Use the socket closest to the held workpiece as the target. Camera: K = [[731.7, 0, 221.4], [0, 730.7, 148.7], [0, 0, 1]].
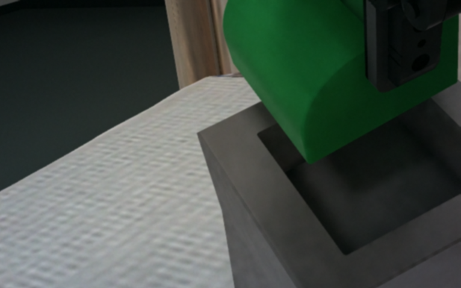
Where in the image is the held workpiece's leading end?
(338, 70)

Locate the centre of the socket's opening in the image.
(373, 150)

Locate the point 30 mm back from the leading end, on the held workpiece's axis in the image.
(329, 13)

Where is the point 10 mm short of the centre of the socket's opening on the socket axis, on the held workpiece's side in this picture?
(372, 133)

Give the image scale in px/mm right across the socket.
2.8

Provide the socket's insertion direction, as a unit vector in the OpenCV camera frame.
[0.18, 0.62, 0.77]

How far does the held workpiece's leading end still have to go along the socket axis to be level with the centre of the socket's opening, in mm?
9 mm

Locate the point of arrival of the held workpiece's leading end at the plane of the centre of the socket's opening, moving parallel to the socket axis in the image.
(340, 87)

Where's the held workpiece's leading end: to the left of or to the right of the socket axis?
left

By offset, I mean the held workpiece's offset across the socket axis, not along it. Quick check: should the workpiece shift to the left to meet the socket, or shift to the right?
It should shift to the right.

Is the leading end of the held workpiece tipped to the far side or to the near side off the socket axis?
far side

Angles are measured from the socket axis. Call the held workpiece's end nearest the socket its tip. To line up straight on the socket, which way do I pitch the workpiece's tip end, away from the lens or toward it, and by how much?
Toward the lens, 3°

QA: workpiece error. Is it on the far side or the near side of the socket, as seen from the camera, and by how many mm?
Far side, 32 mm

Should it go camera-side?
Yes.

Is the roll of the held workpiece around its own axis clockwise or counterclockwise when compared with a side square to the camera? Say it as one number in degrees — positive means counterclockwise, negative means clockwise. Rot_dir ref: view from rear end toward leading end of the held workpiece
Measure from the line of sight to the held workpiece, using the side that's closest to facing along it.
24
